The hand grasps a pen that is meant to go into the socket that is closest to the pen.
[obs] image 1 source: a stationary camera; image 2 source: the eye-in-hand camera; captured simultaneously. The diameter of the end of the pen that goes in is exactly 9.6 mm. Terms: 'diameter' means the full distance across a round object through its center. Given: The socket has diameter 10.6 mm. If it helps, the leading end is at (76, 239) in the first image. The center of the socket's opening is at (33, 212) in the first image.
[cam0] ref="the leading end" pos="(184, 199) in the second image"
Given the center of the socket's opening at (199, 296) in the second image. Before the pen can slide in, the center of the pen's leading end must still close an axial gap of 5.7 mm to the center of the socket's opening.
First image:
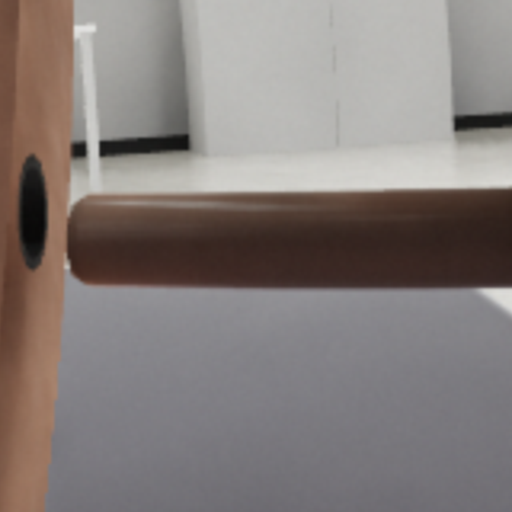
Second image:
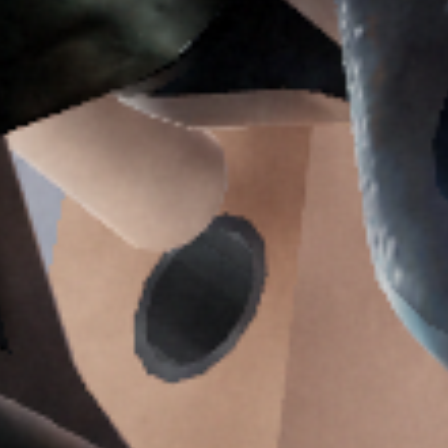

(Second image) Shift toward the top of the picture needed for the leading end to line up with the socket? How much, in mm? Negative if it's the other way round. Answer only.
-5.0
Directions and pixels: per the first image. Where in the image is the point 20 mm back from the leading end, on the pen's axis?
(269, 240)
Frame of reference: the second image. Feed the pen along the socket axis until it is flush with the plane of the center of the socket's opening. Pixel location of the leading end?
(238, 238)
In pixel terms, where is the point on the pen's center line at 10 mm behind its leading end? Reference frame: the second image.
(91, 123)
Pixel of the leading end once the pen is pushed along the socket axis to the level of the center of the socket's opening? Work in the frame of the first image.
(23, 239)
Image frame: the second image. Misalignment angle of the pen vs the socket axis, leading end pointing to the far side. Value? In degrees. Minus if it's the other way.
1
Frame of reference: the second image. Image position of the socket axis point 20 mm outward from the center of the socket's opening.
(1, 157)
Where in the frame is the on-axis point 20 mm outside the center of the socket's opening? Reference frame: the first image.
(214, 209)
